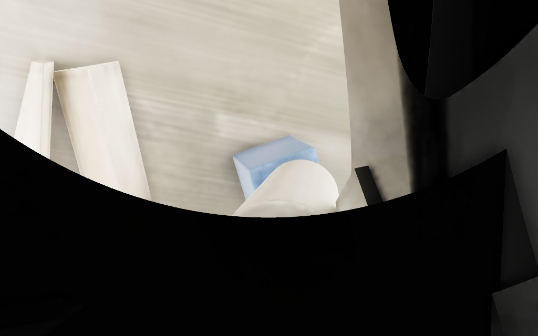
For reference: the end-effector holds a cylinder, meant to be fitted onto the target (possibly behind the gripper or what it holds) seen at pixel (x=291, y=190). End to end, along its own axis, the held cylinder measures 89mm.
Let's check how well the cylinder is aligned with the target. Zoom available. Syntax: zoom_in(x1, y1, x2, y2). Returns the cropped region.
zoom_in(210, 90, 400, 280)
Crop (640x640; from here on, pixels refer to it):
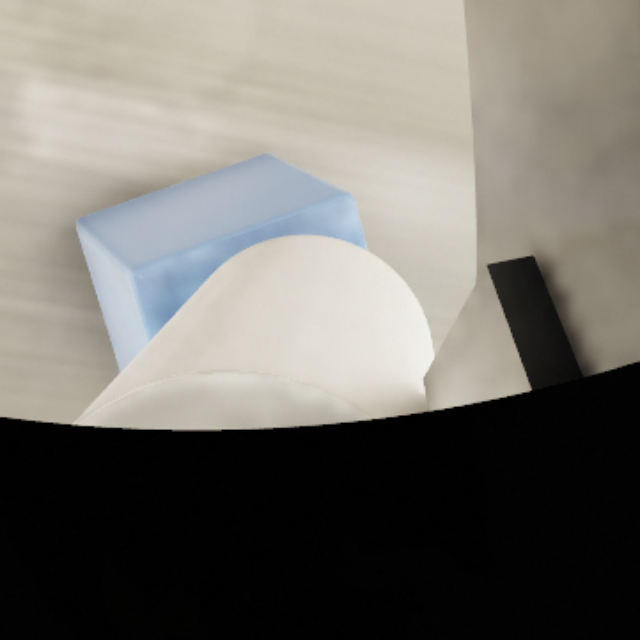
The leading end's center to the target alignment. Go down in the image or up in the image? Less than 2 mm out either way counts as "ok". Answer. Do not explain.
ok
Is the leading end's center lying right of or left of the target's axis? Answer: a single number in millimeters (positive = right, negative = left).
0
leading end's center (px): [305, 360]
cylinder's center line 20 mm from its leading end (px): [295, 392]
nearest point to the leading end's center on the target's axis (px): [304, 364]
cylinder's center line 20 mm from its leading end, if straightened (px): [375, 415]
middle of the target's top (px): [274, 340]
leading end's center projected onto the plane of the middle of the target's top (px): [275, 336]
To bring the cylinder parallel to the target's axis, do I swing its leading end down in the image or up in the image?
up
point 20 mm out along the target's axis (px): [337, 391]
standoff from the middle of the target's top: 10 mm
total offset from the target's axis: 0 mm
